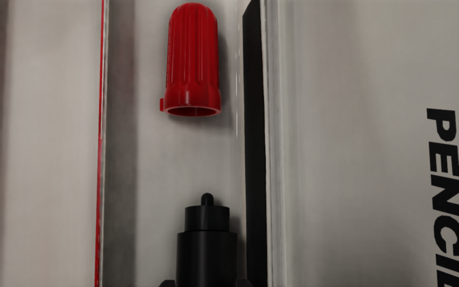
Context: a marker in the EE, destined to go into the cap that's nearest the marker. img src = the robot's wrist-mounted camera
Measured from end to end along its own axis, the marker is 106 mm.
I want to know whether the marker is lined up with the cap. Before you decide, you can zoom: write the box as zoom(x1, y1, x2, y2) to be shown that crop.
zoom(60, 37, 310, 287)
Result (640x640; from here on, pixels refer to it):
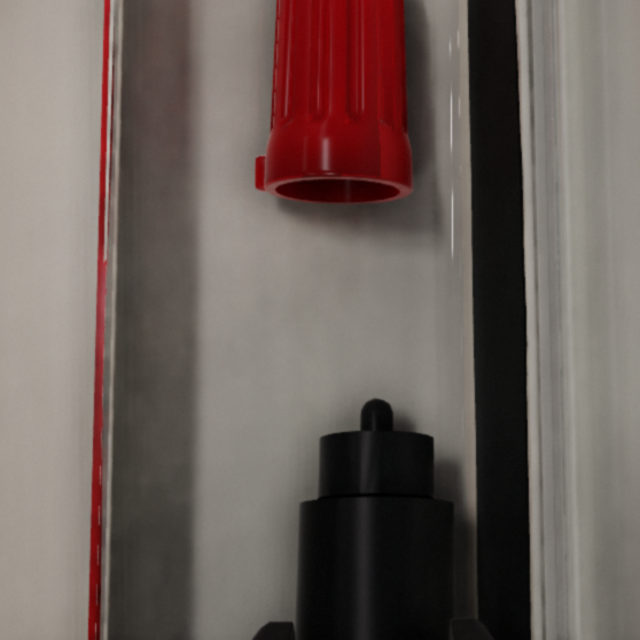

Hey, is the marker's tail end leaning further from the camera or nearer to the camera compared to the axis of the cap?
nearer

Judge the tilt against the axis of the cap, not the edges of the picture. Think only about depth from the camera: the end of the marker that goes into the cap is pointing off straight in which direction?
Away from the camera

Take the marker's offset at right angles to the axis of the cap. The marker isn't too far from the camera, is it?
Yes, it is.

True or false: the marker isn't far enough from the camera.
False

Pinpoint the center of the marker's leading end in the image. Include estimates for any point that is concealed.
[377, 398]

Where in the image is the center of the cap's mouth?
[338, 191]

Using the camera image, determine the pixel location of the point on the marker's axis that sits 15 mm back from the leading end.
[375, 526]

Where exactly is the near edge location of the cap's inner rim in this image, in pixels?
[336, 178]

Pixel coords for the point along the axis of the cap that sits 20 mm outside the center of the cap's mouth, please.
[336, 357]

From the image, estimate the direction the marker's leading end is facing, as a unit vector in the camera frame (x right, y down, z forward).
[-0.01, -0.95, 0.31]

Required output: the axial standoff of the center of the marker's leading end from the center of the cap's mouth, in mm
24.9 mm

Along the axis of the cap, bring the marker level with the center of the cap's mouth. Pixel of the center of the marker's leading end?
[378, 195]

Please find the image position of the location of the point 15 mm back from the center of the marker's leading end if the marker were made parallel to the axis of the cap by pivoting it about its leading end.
[376, 525]
